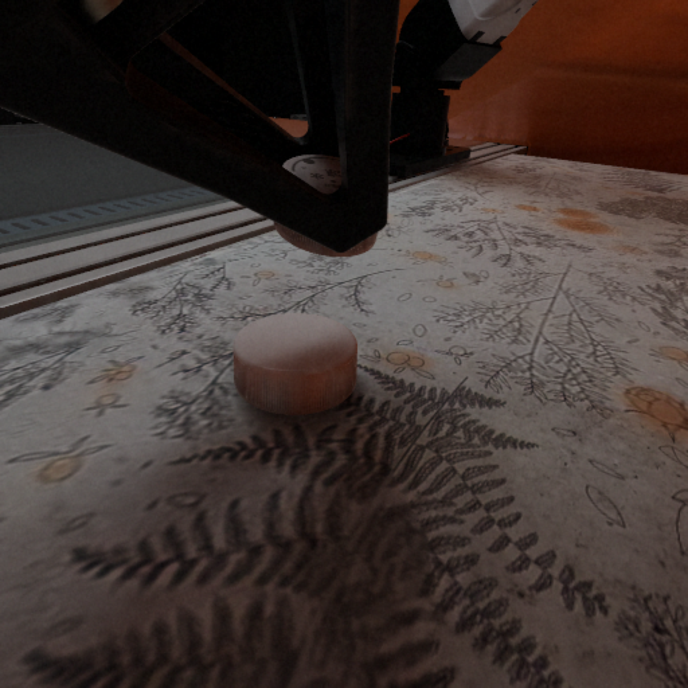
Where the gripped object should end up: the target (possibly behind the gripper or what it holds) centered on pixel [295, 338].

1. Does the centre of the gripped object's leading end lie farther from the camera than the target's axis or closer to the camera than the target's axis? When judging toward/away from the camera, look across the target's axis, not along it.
farther
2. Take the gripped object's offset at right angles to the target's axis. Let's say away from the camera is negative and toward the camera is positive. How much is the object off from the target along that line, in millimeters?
-3 mm
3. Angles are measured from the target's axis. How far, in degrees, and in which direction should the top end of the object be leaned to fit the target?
7.8° to the left
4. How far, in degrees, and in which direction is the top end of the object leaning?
7.8° to the right
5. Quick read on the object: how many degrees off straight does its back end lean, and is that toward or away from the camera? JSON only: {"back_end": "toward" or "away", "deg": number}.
{"back_end": "toward", "deg": 12.9}
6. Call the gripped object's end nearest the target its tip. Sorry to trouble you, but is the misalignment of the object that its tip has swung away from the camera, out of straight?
Yes
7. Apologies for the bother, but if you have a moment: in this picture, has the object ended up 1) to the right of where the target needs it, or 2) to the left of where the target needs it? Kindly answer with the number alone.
1
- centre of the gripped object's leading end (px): (325, 228)
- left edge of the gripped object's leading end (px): (273, 220)
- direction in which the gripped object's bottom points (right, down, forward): [-0.20, 0.72, 0.66]
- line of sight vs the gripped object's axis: 61.7°
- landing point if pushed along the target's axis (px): (322, 334)
